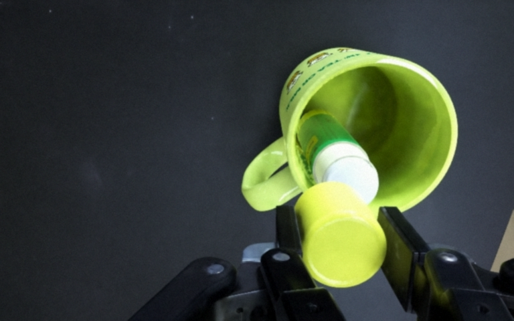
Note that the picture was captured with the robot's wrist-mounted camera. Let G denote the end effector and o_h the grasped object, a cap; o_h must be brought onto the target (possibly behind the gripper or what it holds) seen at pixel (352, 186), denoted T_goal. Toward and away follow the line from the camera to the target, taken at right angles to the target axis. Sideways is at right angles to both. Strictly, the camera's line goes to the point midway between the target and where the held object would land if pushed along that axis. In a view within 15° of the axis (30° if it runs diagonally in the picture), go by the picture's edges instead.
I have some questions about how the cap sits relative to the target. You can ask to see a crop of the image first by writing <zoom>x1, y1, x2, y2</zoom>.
<zoom>200, 70, 400, 270</zoom>
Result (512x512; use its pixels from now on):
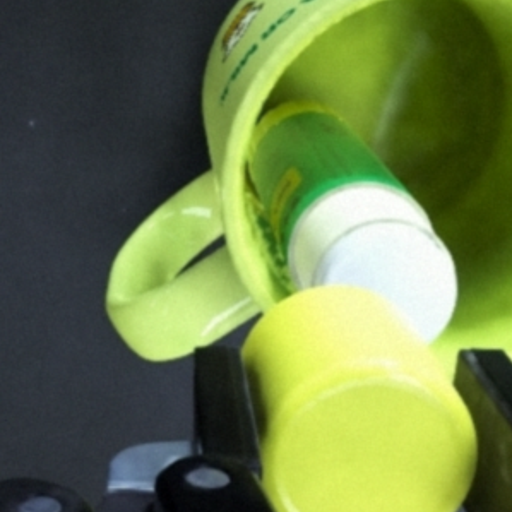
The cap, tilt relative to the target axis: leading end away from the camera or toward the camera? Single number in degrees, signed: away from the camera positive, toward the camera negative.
1
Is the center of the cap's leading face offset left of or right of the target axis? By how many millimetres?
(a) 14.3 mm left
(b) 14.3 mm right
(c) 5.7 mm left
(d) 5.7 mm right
a
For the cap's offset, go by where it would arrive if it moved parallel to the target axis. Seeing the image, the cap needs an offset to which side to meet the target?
The right
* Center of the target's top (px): (389, 298)
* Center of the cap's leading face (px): (331, 374)
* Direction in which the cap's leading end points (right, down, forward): [-0.01, -0.29, 0.96]
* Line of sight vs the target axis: 25°
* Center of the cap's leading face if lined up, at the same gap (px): (420, 350)
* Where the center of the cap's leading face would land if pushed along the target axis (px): (310, 319)
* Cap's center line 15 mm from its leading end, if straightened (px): (348, 418)
